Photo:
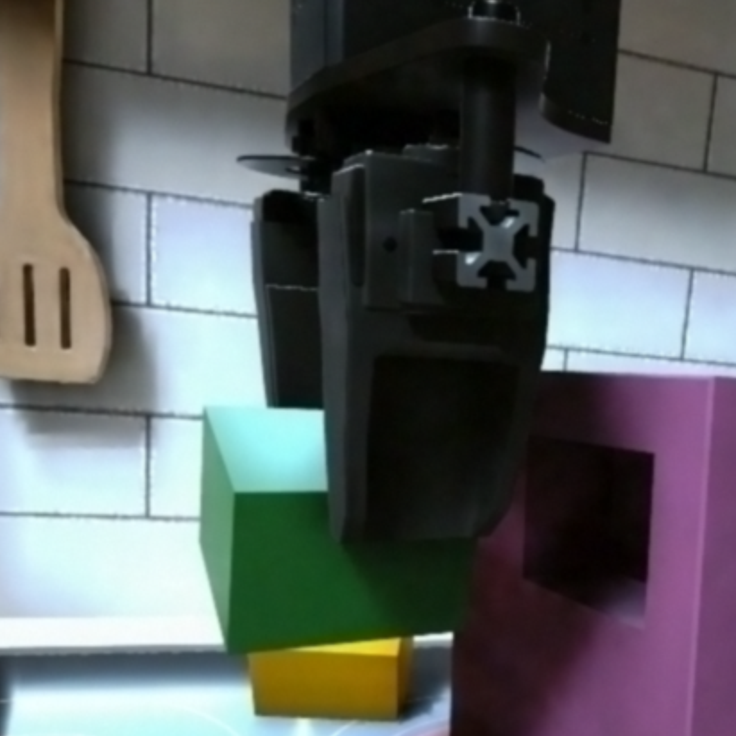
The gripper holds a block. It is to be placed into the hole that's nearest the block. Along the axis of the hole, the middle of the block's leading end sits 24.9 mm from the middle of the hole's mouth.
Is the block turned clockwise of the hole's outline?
Yes.
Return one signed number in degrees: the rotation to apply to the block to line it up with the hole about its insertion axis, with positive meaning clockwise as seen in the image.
-15
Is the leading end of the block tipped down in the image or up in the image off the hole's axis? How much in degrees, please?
Down, 1°
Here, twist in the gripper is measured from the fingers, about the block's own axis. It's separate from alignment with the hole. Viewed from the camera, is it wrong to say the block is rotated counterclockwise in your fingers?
Yes
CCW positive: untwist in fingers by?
+10°
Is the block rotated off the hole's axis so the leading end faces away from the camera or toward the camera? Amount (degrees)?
Toward, 4°
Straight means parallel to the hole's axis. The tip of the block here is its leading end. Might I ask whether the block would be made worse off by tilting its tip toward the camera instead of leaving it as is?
Yes
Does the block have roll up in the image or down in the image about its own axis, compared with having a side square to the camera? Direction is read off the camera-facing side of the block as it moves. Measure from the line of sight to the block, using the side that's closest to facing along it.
Down
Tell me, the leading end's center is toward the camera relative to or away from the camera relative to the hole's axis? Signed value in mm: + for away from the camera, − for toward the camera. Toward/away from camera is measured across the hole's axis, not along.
9
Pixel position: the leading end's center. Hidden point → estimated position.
(436, 515)
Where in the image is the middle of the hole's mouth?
(580, 523)
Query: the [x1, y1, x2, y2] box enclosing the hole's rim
[522, 433, 654, 630]
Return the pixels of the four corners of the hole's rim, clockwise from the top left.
(528, 433), (654, 453), (644, 630), (522, 578)
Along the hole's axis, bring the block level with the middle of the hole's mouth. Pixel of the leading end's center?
(554, 509)
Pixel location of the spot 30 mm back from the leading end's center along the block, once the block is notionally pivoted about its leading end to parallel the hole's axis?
(261, 523)
